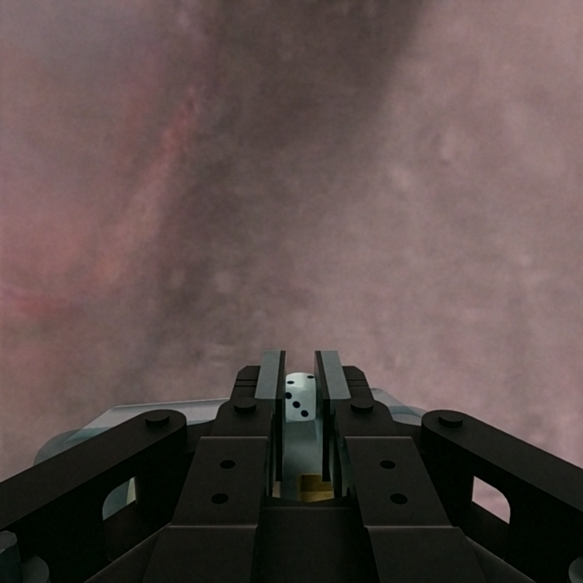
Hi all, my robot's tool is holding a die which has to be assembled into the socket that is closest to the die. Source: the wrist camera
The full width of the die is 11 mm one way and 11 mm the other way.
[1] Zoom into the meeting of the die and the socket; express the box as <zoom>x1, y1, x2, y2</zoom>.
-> <zoom>220, 370, 430, 580</zoom>
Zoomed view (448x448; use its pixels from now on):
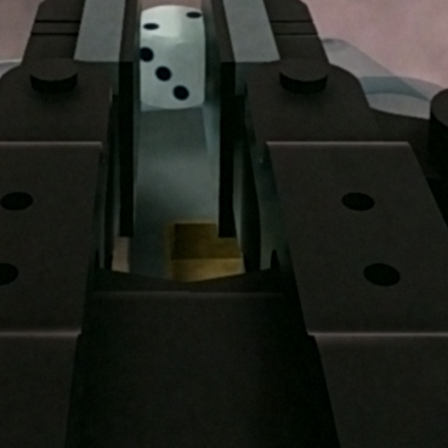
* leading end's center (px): x=172, y=90
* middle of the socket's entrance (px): x=226, y=257
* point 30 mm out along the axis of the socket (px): x=231, y=77
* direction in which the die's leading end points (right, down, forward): [0.00, 0.96, 0.27]
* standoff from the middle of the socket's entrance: 28 mm
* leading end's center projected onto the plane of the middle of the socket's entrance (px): x=170, y=256
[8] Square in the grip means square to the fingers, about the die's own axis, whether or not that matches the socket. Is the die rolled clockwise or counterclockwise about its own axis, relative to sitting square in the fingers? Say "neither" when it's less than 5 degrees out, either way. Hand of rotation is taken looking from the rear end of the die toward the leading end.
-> clockwise
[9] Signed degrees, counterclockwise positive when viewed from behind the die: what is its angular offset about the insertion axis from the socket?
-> -16.2
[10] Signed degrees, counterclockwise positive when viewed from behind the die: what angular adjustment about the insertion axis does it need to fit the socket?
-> +16.2
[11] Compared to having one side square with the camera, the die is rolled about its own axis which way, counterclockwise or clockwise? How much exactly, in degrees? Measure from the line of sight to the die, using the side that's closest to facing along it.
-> 13.4 degrees clockwise
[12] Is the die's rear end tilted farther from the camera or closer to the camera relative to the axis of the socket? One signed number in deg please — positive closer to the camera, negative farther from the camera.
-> -0.4
